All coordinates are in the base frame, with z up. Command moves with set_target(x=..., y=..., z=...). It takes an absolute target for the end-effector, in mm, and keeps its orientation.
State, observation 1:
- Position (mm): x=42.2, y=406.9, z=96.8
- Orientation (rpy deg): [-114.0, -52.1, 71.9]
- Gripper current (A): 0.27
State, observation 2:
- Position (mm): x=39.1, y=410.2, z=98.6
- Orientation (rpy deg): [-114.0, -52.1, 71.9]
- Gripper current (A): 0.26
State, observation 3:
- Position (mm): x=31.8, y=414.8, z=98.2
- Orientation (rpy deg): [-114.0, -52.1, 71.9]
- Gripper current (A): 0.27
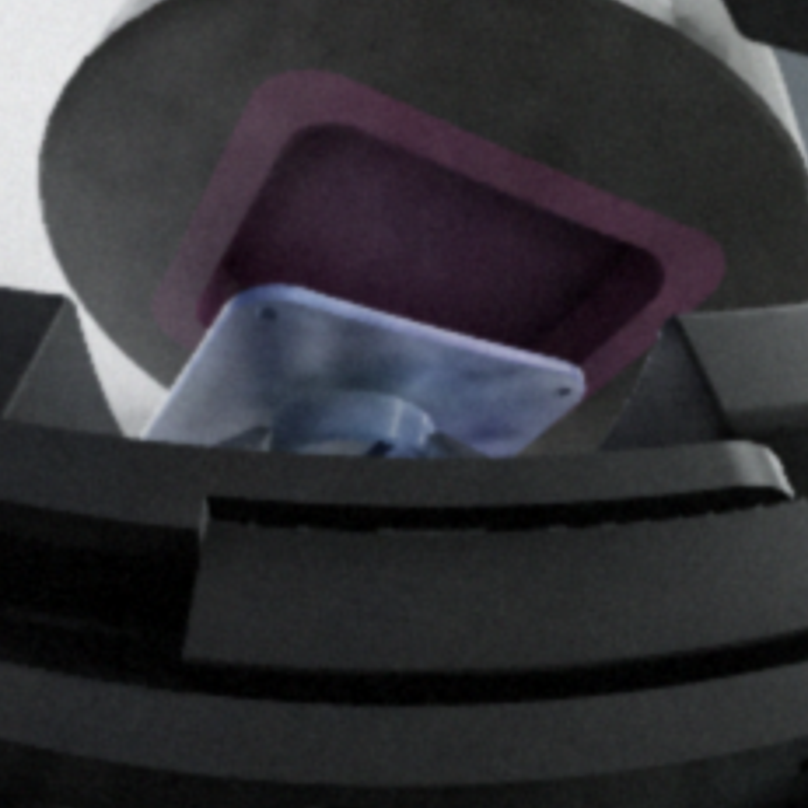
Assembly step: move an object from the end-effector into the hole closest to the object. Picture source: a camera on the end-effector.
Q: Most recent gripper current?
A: 0.27 A
